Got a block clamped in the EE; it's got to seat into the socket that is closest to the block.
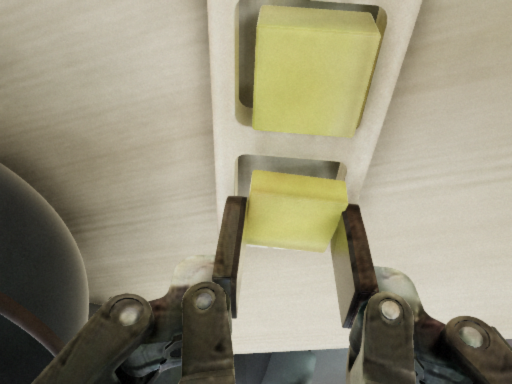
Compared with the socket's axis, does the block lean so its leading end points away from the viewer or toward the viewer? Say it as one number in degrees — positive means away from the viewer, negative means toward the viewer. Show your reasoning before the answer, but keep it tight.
If it were straight, the block would be seen about 45° from end-on
It's seen about 51° from end-on
Its back end leans 51 - 45 = 6° away from the viewer, so its leading end points toward the viewer
=> -6
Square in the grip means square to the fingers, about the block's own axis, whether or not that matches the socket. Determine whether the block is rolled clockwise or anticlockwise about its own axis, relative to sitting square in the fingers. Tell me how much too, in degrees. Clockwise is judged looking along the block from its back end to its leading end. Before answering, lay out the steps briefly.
Across its leading end, its midline runs from x=248, y=197 to x=334, y=207
Square in the fingers, that would run from x=248, y=199 to x=334, y=205
So it's rolled about 6° clockwise
=> clockwise, 6°
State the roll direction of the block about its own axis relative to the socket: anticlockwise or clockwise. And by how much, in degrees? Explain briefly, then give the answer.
Across its leading end, its midline runs from x=248, y=197 to x=334, y=207
Matched to the socket, that would run from x=248, y=199 to x=334, y=205
So it's rolled about 4° clockwise
=> clockwise, 4°
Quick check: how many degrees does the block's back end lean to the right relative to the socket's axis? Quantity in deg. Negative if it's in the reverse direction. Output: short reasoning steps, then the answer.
Leading end at x=291, y=202
10 mm back along its center line: x=291, y=224
If it were straight, that would be at x=291, y=222
The difference has a component of 0.0 px to the right
At about 2.81 px/mm, that's 0.0 / 2.81 = 0.0 mm
Its back end leans asin(0.0 / 10) = 0° that way
=> 0
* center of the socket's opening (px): x=286, y=198
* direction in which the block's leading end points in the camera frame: [0.07, -0.76, 0.64]
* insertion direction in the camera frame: [0.07, -0.68, 0.73]
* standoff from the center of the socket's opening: 2.4 mm
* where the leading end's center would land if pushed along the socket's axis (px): x=291, y=198
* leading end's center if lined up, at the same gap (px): x=285, y=203
